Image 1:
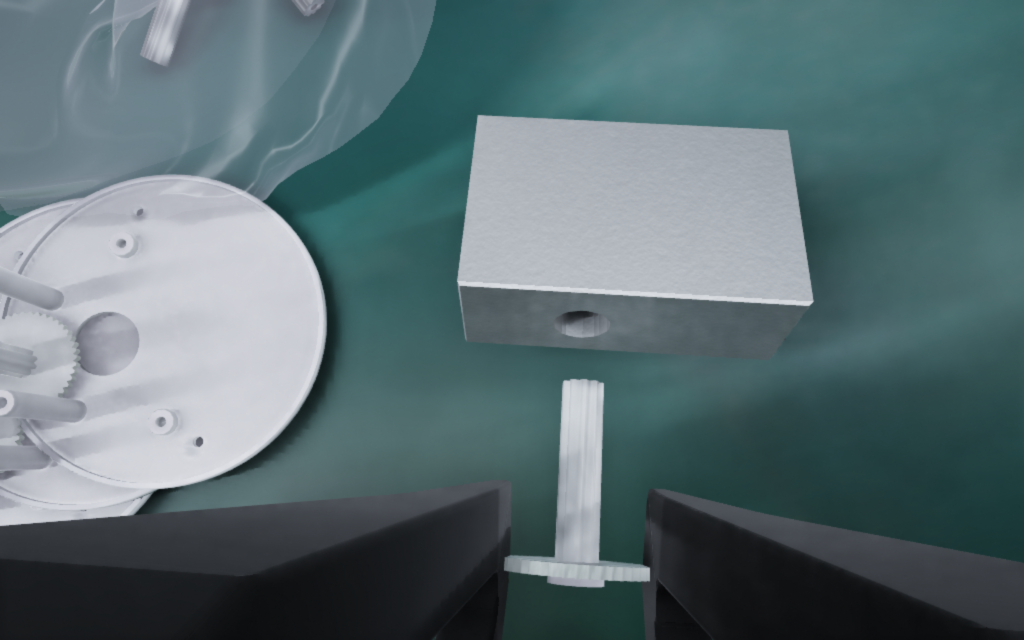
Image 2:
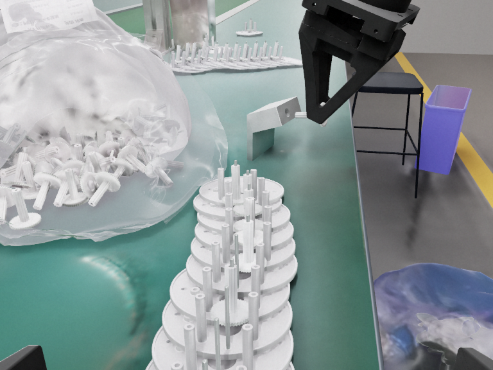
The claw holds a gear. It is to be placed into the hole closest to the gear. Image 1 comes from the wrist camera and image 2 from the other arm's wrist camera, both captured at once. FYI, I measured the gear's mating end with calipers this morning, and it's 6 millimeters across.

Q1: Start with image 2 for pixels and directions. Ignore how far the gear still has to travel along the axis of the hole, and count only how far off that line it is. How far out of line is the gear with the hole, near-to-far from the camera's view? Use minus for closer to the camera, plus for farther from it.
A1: +1.3 mm
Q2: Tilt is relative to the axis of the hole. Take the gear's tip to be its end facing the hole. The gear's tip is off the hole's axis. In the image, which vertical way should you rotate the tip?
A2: Down
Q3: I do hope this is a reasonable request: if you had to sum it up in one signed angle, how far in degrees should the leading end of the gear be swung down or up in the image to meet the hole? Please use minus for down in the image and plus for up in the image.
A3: -12°
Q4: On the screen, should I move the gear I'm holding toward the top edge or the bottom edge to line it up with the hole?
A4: top
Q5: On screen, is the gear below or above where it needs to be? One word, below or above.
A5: below
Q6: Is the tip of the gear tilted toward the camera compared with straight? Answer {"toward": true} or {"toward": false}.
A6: {"toward": true}
